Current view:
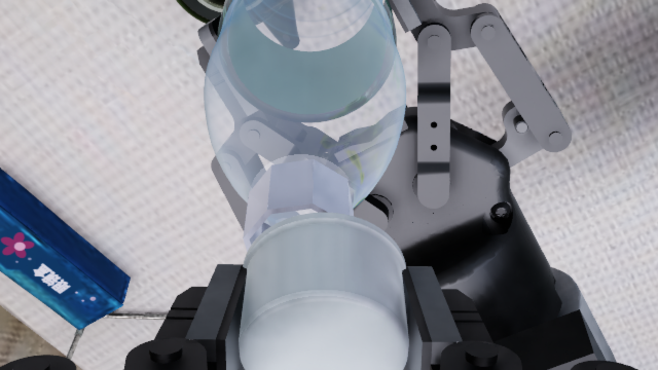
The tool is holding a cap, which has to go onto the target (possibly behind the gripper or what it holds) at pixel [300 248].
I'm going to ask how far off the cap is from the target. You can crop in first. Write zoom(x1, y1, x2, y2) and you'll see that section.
zoom(140, 60, 450, 370)
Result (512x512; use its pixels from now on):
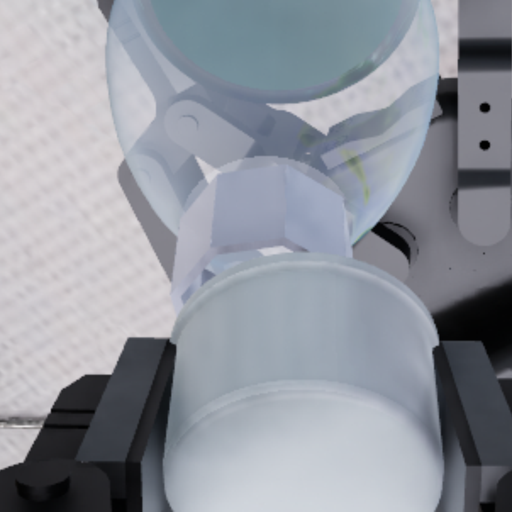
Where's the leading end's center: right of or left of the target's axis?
Right
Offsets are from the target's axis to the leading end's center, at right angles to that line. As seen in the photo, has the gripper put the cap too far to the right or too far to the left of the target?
It has put it too far to the right.
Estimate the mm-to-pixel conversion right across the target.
7.0
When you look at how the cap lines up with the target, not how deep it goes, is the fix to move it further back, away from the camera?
Yes
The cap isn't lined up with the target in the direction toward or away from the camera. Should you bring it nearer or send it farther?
Farther
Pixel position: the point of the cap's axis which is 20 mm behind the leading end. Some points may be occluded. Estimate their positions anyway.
(303, 477)
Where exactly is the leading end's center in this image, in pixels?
(304, 354)
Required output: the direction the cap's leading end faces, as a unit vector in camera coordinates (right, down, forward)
[0.00, -0.61, 0.79]
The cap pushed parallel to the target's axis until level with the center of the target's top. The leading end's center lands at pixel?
(304, 262)
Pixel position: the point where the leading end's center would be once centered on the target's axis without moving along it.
(260, 404)
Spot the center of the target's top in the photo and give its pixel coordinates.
(264, 311)
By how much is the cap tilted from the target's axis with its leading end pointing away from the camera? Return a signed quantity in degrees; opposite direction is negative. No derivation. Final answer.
-1
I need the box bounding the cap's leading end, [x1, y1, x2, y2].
[169, 250, 438, 445]
